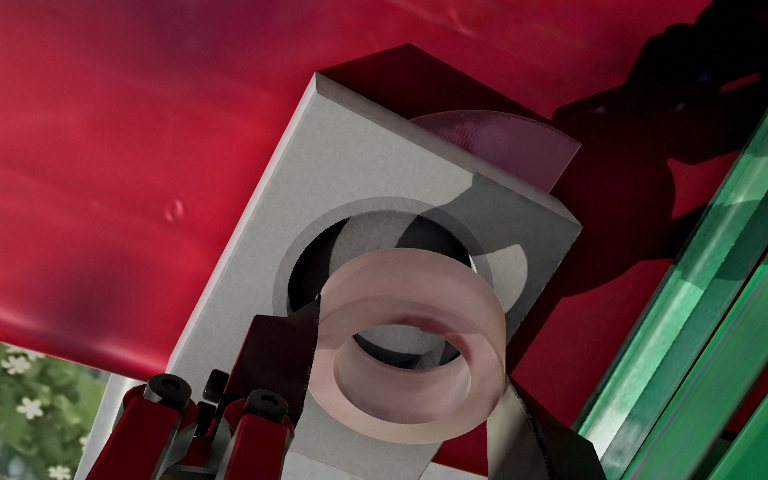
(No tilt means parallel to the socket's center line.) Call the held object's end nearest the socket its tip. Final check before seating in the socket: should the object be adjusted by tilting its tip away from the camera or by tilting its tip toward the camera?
It should be adjusted by tilting its tip 12° away from the camera.
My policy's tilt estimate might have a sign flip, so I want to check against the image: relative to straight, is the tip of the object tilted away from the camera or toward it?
The tip is tilted toward the camera.
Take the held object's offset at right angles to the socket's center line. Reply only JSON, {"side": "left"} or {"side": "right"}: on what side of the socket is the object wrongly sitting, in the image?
{"side": "right"}
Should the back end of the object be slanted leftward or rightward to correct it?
It should be slanted rightward.
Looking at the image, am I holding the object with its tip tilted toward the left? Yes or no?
No
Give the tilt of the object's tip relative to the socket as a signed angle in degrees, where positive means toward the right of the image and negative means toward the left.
+15°
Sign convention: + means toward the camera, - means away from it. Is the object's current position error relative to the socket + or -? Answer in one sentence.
The error is -.
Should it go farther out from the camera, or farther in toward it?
Farther in toward the camera, 1.0 mm.
